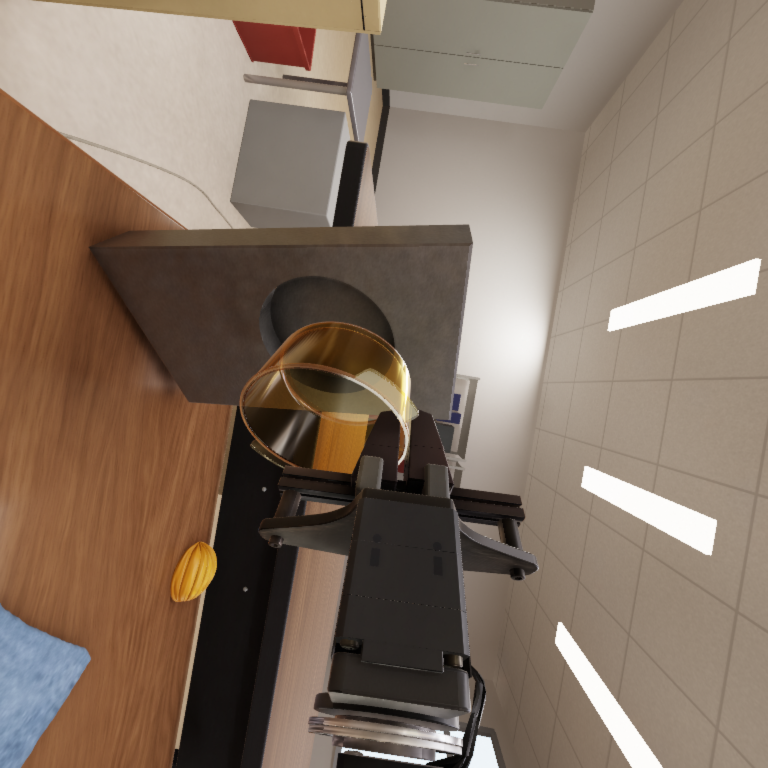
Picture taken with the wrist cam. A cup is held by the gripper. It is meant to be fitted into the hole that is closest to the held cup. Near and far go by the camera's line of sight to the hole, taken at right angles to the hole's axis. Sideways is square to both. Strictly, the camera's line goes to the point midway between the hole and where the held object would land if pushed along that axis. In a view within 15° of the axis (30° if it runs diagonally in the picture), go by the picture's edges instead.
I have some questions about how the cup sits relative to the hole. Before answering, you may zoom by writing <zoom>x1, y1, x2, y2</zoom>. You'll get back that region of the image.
<zoom>190, 200, 480, 490</zoom>
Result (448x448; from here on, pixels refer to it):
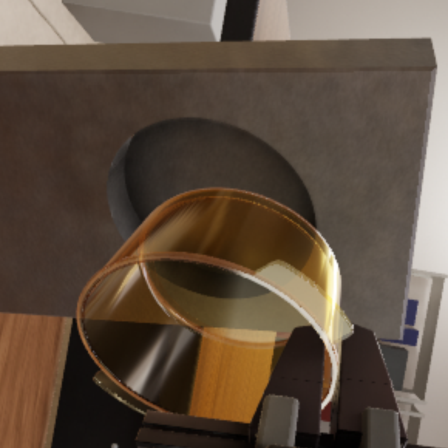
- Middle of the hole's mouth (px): [211, 221]
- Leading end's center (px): [239, 276]
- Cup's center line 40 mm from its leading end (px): [206, 358]
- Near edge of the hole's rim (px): [245, 130]
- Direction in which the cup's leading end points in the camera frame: [0.17, -0.66, 0.73]
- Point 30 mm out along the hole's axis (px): [188, 267]
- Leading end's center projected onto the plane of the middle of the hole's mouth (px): [252, 239]
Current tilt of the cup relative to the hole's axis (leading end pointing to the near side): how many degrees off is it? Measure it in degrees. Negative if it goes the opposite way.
1
